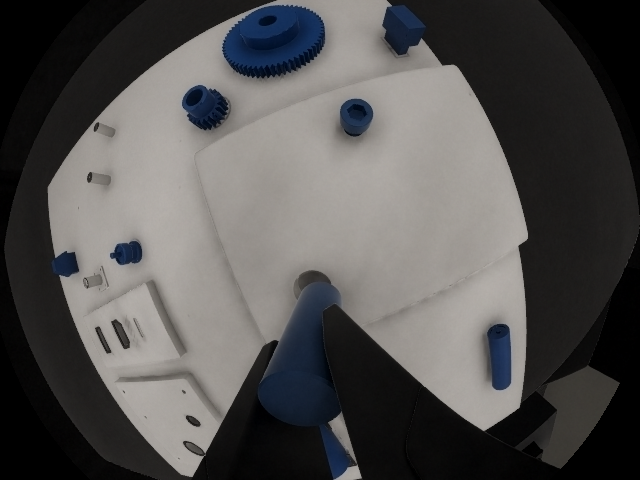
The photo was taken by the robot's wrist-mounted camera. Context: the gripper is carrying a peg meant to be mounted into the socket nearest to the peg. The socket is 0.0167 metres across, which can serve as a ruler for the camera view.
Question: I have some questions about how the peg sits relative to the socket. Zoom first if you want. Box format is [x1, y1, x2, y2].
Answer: [230, 230, 400, 400]
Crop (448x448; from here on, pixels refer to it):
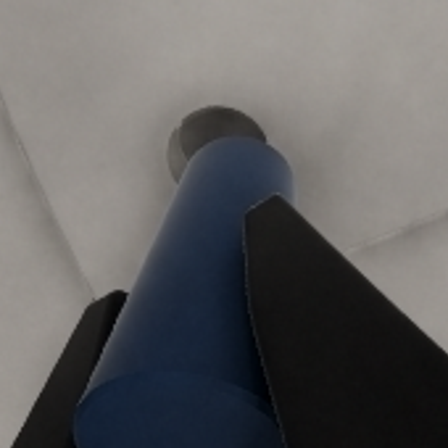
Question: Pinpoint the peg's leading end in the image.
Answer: [238, 188]
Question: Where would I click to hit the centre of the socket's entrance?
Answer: [218, 157]
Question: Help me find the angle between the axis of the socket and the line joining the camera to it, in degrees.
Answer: 17°
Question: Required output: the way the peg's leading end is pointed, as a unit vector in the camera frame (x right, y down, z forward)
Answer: [0.08, -0.13, 0.99]
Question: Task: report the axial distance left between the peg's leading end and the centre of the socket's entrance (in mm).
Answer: 13.7 mm
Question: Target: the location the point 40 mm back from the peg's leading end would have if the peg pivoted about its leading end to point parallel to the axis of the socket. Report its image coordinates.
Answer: [213, 346]
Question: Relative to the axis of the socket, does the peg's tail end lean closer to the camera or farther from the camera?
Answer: farther
